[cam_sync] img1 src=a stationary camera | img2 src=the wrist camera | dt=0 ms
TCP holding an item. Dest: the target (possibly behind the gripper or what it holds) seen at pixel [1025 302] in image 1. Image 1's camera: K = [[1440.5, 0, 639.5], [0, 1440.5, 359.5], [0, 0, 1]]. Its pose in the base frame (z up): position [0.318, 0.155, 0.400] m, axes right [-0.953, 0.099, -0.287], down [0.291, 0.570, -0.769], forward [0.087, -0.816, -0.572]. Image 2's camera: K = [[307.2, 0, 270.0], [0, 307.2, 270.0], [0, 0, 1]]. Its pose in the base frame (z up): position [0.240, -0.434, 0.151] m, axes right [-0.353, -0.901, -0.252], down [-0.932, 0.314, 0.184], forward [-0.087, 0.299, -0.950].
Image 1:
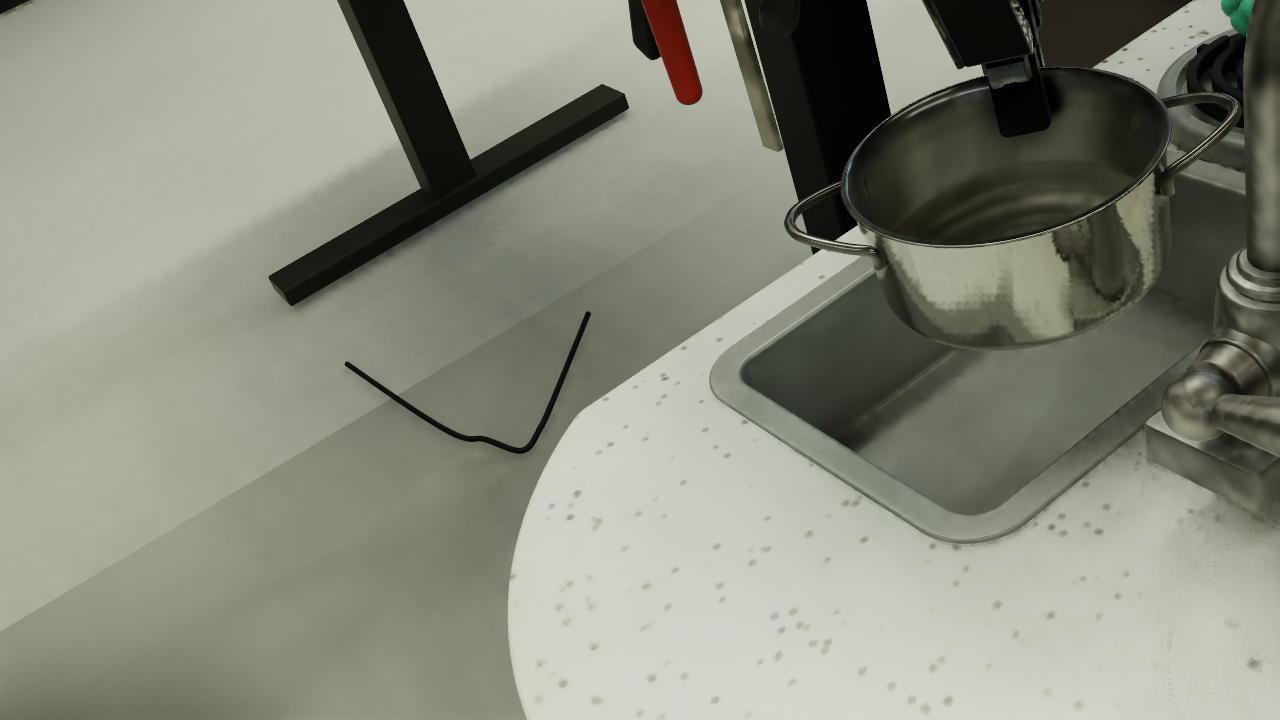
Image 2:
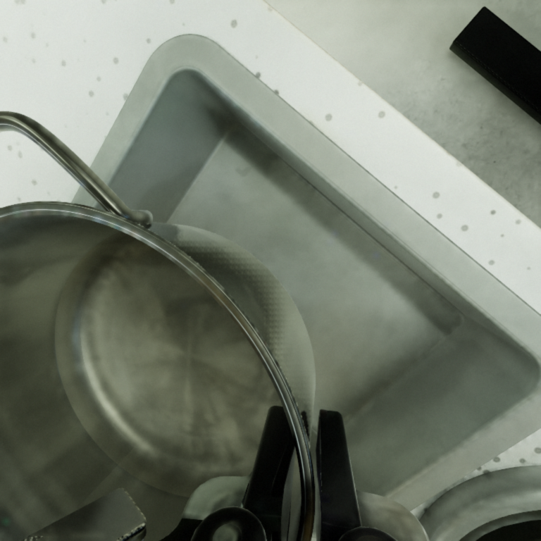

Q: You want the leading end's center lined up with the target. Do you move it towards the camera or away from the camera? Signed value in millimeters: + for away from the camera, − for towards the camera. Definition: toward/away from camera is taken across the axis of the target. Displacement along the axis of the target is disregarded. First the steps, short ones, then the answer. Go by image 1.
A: Image 1: leading end at (1025, 272), target at (1025, 302)
Image 2: leading end at (188, 353), target at (253, 322)
Let g be the gap along the axis, d the offset away from image 1's camera, and s the offset to the right in image 1
s ≈ 2.0 mm
In image 1 it looks 12.5 mm out along the axis: 0.8 g + 0.6 d = 12.5
In image 2 it looks 30.0 mm out along the axis: 0.45 g - 0.66 d + 0.6 s = 30.0
Solving: g = 32.0 mm, d = -21.8 mm
Final answer: 21.8
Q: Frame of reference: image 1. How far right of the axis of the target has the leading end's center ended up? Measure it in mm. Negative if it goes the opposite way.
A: 2.0
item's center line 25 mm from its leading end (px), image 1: (1015, 224)
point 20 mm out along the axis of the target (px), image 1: (1019, 266)
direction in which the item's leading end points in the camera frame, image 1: [0.31, 0.76, 0.57]
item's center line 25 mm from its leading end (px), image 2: (155, 381)
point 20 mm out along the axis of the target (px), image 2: (240, 337)
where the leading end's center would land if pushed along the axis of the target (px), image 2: (217, 328)
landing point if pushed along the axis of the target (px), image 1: (1035, 331)
